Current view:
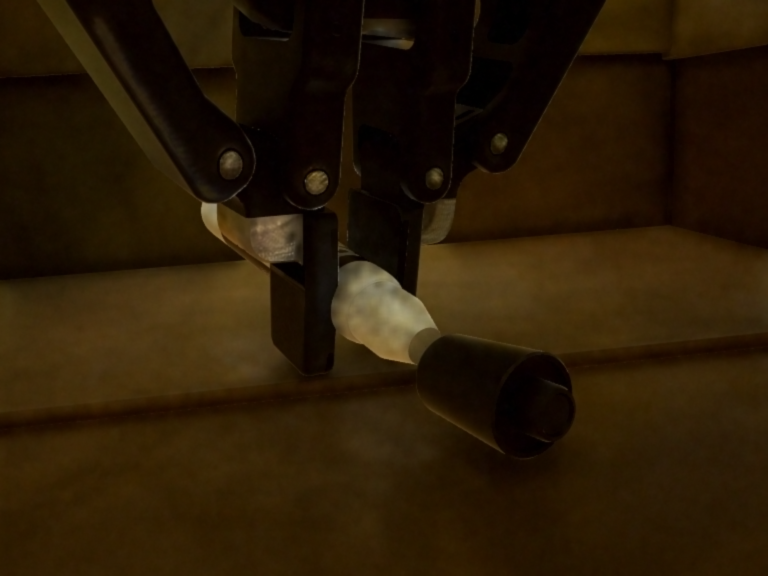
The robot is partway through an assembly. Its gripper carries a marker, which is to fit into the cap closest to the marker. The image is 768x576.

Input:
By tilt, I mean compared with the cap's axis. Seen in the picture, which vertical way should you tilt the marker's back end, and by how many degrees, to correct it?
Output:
Down, 11°
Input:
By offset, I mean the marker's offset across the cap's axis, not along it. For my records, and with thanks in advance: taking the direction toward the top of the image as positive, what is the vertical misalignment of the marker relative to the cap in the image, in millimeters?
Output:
+3.3 mm
